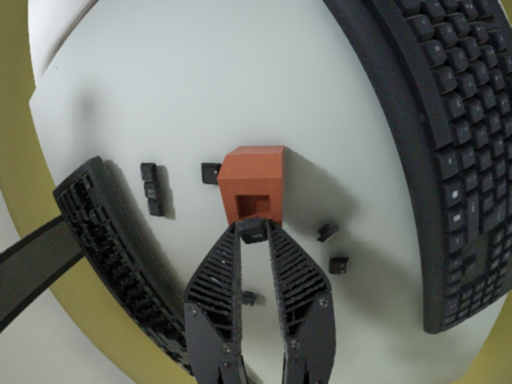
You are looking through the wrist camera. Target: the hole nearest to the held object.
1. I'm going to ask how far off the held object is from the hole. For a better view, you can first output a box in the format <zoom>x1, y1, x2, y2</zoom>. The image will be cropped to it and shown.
<zoom>190, 190, 290, 290</zoom>
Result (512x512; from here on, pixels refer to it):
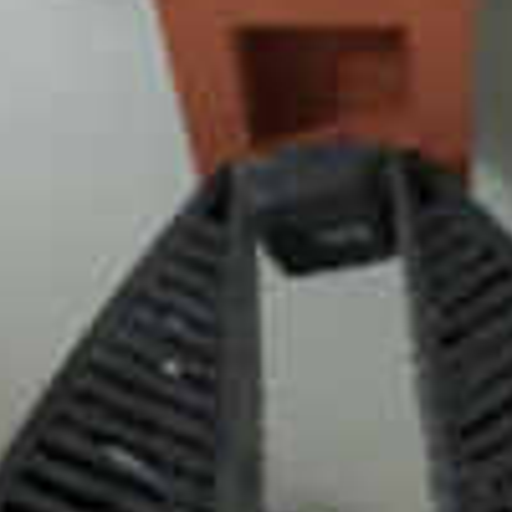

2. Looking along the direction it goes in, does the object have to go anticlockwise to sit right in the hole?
No

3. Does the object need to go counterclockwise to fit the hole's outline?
No

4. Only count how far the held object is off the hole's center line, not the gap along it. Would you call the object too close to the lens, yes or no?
No

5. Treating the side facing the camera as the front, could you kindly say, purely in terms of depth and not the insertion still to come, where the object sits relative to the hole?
Behind it

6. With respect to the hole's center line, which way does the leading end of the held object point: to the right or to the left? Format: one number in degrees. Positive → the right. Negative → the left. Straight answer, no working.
-8

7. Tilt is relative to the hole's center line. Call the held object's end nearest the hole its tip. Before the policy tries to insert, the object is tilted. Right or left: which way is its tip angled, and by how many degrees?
Left, 8 degrees
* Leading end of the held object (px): [322, 170]
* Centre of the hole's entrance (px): [323, 90]
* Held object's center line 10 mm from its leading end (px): [325, 234]
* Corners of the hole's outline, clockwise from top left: [227, 25], [405, 24], [413, 149], [251, 149]
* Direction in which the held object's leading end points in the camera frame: [-0.05, -0.64, 0.77]
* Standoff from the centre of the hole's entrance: 3.1 mm
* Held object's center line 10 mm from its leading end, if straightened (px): [313, 234]
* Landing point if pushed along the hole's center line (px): [324, 151]
